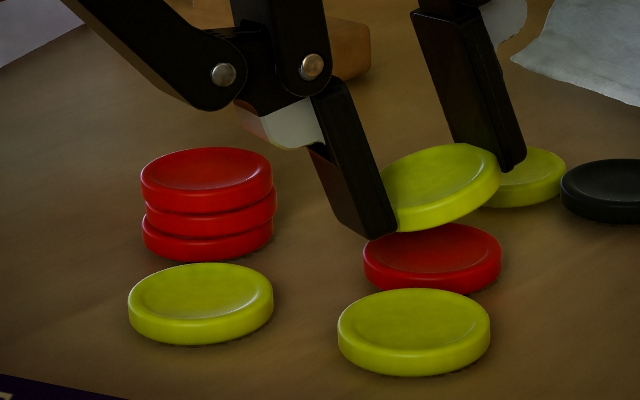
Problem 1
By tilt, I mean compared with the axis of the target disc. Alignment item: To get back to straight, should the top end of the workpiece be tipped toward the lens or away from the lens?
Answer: The top end should be tipped 3° away from the lens.
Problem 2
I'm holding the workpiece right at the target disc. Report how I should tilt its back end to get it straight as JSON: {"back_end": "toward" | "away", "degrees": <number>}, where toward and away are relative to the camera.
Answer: {"back_end": "away", "degrees": 3}
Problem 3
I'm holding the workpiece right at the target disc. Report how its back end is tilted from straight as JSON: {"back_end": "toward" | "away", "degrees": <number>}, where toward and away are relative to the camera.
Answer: {"back_end": "toward", "degrees": 3}
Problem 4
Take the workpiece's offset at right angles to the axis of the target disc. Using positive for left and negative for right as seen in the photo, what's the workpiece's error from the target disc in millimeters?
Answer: -1 mm
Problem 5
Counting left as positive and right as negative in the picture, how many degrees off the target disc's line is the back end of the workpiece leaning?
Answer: 16°
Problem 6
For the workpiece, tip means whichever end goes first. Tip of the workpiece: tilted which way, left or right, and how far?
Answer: 16° to the right
